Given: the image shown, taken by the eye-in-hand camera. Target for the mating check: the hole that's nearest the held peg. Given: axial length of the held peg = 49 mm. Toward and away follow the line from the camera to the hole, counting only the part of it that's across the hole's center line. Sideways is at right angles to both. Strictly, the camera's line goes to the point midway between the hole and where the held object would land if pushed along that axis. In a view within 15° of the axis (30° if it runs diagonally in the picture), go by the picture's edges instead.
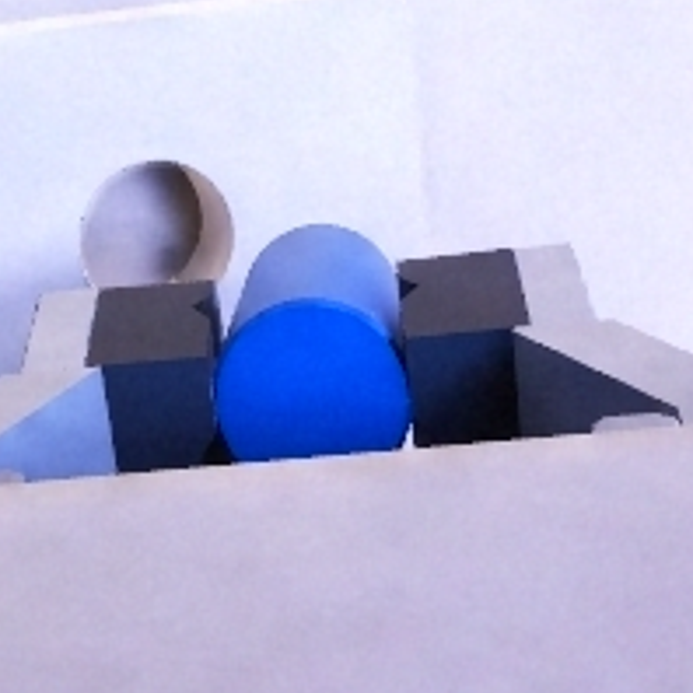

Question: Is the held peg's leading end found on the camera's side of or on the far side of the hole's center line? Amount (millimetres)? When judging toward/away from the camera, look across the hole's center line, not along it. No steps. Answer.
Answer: far side, 10.8 mm

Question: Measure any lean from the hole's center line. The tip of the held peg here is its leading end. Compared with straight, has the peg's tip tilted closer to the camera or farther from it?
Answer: Farther from the camera.

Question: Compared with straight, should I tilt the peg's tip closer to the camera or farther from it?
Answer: Closer to the camera.
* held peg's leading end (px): (321, 301)
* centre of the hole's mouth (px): (157, 239)
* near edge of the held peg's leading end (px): (256, 257)
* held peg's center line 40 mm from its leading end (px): (314, 377)
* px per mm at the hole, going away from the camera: 8.8
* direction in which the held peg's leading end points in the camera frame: [0.07, -0.10, 0.99]
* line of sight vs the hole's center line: 16°
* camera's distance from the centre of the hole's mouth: 23.3 cm
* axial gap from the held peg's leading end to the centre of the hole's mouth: 24.6 mm
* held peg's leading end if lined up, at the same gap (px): (215, 277)
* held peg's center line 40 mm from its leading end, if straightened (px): (471, 388)
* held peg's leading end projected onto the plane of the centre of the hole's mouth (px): (253, 261)
